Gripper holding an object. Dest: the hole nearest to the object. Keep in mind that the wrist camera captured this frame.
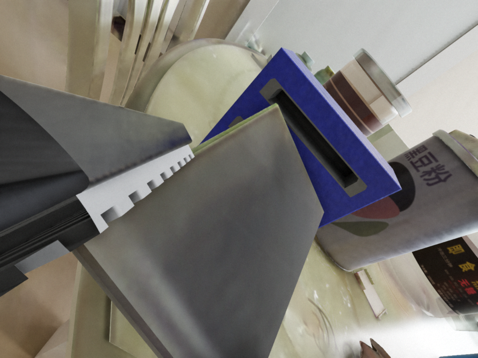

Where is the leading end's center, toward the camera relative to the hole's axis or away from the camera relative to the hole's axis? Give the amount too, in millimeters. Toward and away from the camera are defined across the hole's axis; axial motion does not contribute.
away, 10.3 mm
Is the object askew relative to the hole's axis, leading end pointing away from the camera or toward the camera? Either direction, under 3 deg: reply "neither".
toward
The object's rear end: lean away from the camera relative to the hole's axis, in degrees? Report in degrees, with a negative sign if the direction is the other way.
+7
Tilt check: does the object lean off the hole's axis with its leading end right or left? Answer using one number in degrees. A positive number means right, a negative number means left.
+4
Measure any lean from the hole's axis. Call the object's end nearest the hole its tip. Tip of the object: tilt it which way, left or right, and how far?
4° to the left
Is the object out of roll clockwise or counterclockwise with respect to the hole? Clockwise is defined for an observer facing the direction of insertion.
clockwise
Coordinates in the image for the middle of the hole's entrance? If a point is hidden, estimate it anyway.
[313, 139]
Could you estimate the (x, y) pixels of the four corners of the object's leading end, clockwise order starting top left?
[267, 107], [277, 101], [325, 212], [314, 213]
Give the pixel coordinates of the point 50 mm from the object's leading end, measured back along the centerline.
[259, 213]
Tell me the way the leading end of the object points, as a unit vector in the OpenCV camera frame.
[0.51, -0.47, 0.72]
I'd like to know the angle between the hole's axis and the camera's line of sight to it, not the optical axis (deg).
16 deg
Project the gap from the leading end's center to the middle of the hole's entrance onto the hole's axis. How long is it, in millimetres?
18.6 mm
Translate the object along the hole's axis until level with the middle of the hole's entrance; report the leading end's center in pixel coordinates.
[303, 152]
